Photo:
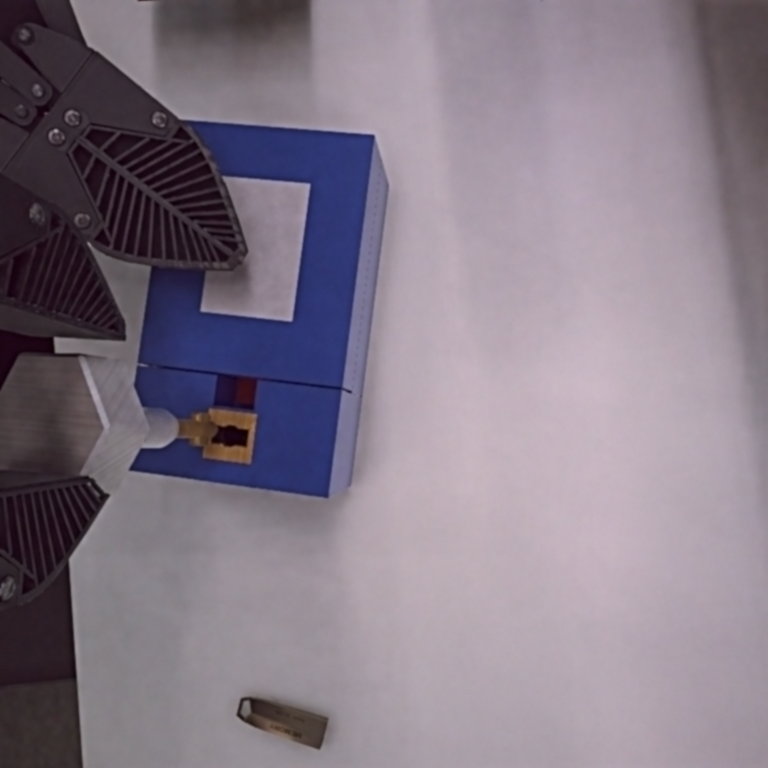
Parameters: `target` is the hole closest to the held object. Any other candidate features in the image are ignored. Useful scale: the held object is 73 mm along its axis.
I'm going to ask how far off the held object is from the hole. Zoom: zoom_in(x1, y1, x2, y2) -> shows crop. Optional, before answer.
zoom_in(120, 340, 270, 490)
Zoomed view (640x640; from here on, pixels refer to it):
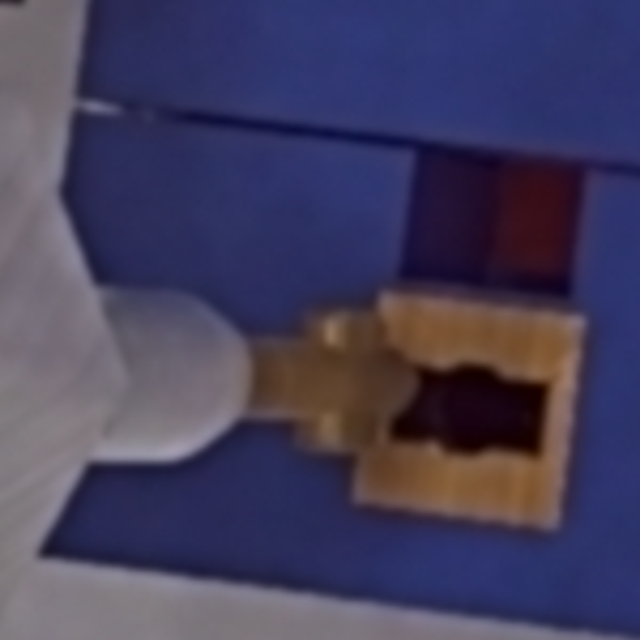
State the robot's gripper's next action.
Swing the held object's tail end 15° towards the camera, pivoting on its leading end. Shift the held object 2 mm down in the image and 3 mm towards the camera. Then push it straight in.
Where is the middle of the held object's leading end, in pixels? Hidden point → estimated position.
(403, 381)
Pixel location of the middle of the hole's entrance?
(467, 409)
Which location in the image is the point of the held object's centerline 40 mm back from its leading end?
(60, 372)
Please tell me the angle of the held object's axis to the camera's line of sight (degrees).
35°
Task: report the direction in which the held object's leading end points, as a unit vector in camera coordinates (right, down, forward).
[0.36, 0.08, 0.93]
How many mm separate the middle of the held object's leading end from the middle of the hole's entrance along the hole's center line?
7 mm
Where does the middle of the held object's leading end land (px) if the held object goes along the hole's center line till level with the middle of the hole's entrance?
(433, 382)
